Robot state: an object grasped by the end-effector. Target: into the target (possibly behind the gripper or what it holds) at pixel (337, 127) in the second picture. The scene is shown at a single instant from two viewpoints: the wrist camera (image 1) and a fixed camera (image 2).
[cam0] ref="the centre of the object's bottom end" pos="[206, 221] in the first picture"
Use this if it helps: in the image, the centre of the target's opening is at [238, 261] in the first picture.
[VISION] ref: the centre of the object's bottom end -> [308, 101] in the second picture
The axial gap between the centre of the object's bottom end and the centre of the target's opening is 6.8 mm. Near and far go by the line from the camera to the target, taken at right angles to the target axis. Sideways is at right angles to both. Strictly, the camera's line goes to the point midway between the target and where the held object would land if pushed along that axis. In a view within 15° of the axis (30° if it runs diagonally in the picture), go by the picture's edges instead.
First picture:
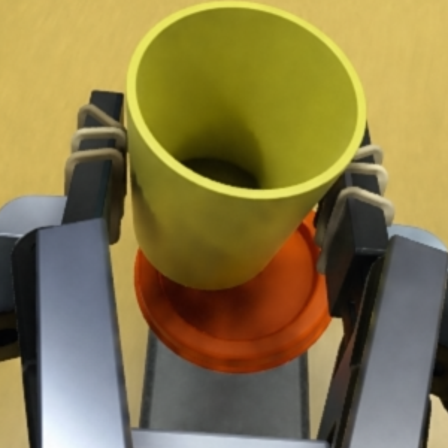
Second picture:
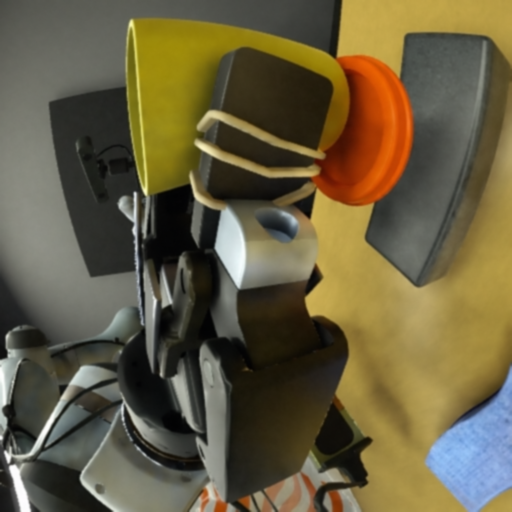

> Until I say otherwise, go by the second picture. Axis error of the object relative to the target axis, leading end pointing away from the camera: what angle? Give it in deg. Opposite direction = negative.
10

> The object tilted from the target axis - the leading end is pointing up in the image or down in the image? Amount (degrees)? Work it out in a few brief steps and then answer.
Leading end at [308, 101]
50 mm back along its center line: [147, 106]
If it were straight, that would be at [146, 99]
The difference has a component of 7.8 px down in the image
At about 3.63 px/mm, that's 7.8 / 3.63 = 2.1 mm
Its back end leans asin(2.1 / 50) = 2° that way, so its leading end points up in the image
Final answer: 2° up

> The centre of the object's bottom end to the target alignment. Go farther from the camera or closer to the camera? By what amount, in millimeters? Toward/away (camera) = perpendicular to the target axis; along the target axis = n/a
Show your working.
The second picture: leading end at [308, 101], target at [337, 127]
The first picture: leading end at [206, 221], target at [238, 261]
Let g be the gap along the axis, d the offset away from the second picture's camera, and s the offset downward in the second picture
s ≈ -7.5 mm
In the second picture it looks 9.8 mm out along the axis: 0.8 g + 0.6 d + 0.03 s = 9.8
In the first picture it looks -8.0 mm across the axis (right is positive): -1.0 d + 0.04 s = -8.0
Solving: g = 6.8 mm, d = 7.7 mm
Final answer: 7.7 mm closer
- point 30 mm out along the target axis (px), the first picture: [240, 198]
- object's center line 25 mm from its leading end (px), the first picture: [223, 169]
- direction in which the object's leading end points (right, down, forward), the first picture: [-0.16, 0.55, 0.82]
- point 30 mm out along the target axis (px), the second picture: [246, 121]
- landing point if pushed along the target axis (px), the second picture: [325, 104]
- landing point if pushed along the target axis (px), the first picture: [207, 234]
